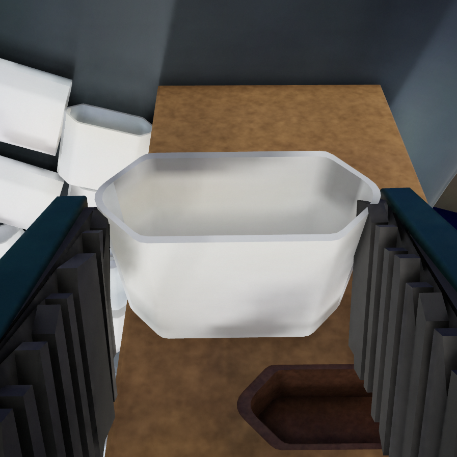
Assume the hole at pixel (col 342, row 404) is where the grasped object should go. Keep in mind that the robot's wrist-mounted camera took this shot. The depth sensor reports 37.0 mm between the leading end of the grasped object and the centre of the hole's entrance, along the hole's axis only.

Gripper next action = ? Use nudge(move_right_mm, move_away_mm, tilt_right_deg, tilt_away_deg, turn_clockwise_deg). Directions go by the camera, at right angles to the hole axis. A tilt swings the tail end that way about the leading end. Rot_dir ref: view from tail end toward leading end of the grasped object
nudge(22.6, 6.8, -3, 14, 0)
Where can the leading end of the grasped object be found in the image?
(234, 300)
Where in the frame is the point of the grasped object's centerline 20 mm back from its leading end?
(236, 240)
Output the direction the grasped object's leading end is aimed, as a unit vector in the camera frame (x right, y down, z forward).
[0.00, 0.55, 0.84]
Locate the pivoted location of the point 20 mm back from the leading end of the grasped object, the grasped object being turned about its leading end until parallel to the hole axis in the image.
(236, 213)
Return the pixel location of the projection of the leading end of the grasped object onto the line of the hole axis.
(371, 292)
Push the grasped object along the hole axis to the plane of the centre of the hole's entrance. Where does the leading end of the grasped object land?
(232, 412)
